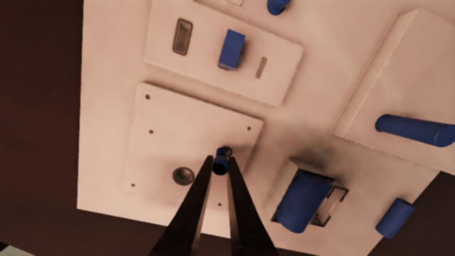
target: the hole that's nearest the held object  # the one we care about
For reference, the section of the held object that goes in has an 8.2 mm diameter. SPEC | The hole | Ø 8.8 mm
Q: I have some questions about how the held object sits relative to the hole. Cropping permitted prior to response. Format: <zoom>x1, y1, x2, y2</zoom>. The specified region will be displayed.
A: <zoom>170, 120, 270, 220</zoom>
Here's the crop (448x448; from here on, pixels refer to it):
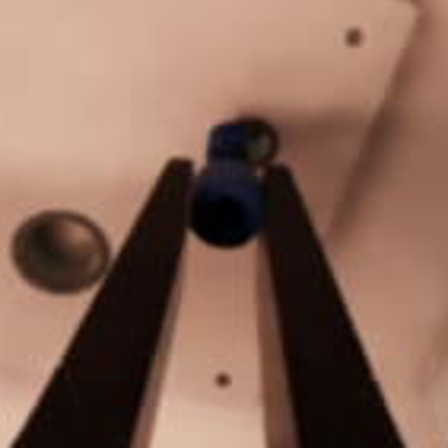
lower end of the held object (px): [227, 139]
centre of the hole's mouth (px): [249, 144]
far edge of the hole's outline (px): [249, 163]
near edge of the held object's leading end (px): [226, 121]
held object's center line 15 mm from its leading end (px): [227, 177]
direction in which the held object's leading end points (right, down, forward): [-0.04, -0.29, 0.96]
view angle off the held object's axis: 26°
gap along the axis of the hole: 3 mm
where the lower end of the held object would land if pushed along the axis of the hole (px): [227, 134]
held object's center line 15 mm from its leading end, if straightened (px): [226, 177]
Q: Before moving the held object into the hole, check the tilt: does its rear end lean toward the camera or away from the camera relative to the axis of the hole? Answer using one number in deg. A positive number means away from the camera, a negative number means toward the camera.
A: 0
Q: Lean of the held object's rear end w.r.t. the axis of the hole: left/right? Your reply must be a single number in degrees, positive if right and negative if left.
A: 0
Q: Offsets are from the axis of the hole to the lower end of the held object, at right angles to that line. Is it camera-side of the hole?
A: Yes.
